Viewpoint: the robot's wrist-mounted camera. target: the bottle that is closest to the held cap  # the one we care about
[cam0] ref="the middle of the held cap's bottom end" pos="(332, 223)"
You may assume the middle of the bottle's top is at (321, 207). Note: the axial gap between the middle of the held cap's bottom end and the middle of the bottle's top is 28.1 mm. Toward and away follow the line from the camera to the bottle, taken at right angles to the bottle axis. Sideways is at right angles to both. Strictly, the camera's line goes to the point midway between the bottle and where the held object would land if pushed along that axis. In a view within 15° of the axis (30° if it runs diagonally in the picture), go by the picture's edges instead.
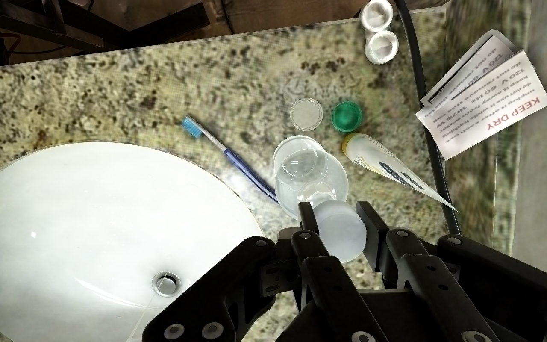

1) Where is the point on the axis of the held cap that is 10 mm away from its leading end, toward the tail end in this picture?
(336, 231)
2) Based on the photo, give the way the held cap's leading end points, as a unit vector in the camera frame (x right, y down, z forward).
[-0.01, -0.26, 0.97]
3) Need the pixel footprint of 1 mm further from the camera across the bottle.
1.4
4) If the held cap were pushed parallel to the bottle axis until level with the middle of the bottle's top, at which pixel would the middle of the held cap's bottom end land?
(324, 206)
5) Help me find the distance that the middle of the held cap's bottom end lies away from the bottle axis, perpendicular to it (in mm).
2.1
